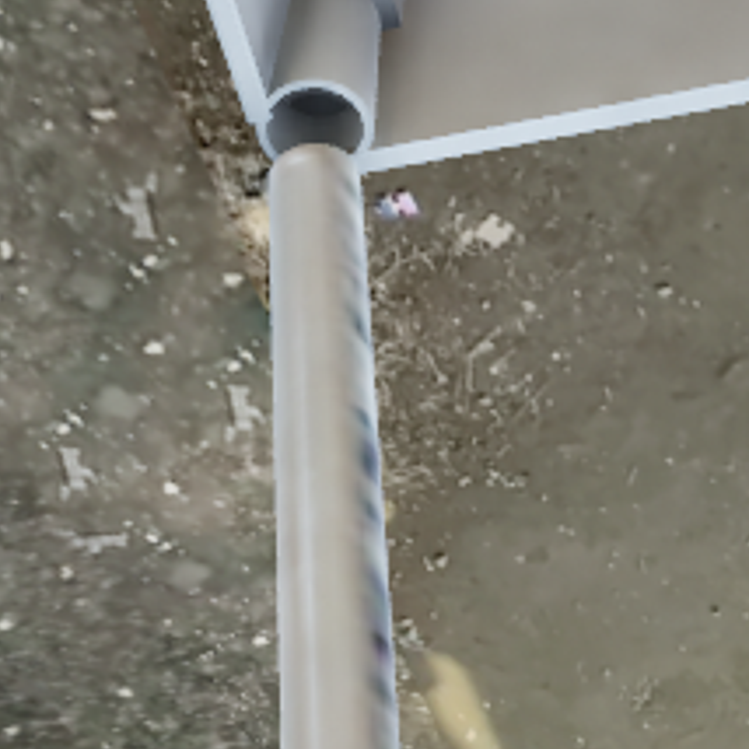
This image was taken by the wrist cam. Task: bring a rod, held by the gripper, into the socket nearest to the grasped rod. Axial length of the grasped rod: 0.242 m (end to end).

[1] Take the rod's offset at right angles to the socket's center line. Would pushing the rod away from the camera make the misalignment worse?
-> Yes
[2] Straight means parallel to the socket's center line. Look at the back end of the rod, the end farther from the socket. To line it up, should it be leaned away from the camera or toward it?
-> Toward it
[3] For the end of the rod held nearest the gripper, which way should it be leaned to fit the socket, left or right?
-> left
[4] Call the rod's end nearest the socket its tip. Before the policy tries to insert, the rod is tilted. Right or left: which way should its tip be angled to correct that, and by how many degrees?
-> Right, 6 degrees
